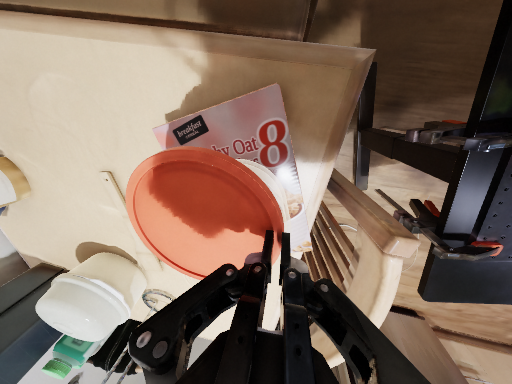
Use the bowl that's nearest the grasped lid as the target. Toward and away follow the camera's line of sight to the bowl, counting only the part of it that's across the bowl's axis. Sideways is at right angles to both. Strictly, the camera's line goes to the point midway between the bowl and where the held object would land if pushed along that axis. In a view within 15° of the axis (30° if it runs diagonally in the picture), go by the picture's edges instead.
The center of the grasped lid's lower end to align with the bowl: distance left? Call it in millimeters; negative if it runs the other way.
-24.8
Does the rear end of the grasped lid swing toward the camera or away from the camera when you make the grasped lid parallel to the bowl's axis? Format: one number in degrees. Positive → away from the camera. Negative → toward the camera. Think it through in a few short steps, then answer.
Leading end at (205, 225)
10 mm back along its center line: (200, 232)
If it were straight, that would be at (200, 232)
The difference has a component of 0.1 px away from the camera
At about 0.73 px/mm, that's 0.1 / 0.73 = 0.1 mm
Its rear end leans asin(0.1 / 10) = 1° that way, so its leading end points toward the camera
Final answer: -1
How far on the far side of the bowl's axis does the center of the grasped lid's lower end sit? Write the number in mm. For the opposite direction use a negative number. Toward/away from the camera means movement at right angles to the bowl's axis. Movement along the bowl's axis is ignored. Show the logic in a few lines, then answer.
Leading end at (205, 225), bowl at (229, 228)
Gap along the axis ≈ 28.2 mm
Pushed straight on, it lands at (215, 210)
Its miss has a component of 9.3 px toward the camera
Scale that way ≈ 0.64 px/mm
Offset = 9.3 / 0.64 = 14.5 mm
Final answer: -14.5
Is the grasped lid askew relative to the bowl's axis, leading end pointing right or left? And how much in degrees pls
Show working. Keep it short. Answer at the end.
Leading end at (205, 225)
10 mm back along its center line: (200, 232)
If it were straight, that would be at (200, 232)
The difference has a component of 0.1 px left
At about 1.04 px/mm, that's 0.1 / 1.04 = 0.1 mm
Its rear end leans asin(0.1 / 10) = 1° that way, so its leading end points right
Final answer: 1 deg right
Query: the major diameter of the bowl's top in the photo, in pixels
124
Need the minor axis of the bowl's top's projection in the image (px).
95
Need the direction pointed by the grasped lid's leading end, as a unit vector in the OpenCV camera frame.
[0.17, -0.45, 0.88]
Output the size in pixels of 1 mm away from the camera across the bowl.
0.6
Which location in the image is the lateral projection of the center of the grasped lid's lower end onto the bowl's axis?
(221, 245)
